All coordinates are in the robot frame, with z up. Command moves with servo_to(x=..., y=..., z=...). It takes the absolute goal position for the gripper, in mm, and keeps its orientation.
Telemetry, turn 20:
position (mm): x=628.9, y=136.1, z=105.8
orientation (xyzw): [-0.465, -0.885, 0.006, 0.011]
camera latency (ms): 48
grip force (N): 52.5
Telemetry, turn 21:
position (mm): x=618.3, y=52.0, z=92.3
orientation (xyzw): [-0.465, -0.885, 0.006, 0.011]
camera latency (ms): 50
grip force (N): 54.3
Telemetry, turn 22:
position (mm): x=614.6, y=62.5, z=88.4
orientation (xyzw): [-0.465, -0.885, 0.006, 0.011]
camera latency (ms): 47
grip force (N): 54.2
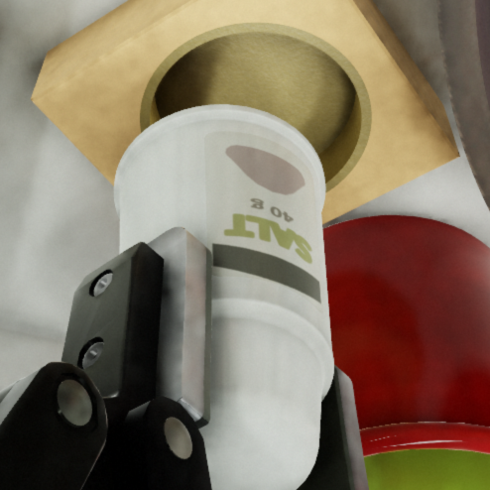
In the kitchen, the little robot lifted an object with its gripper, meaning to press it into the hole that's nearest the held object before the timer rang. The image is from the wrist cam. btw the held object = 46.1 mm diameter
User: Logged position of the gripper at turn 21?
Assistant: x=618.3, y=52.0, z=92.3

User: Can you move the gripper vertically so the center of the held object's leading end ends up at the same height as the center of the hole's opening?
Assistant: servo_to(x=614.6, y=62.5, z=67.0)

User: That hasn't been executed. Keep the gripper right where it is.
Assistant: servo_to(x=614.6, y=62.5, z=88.4)
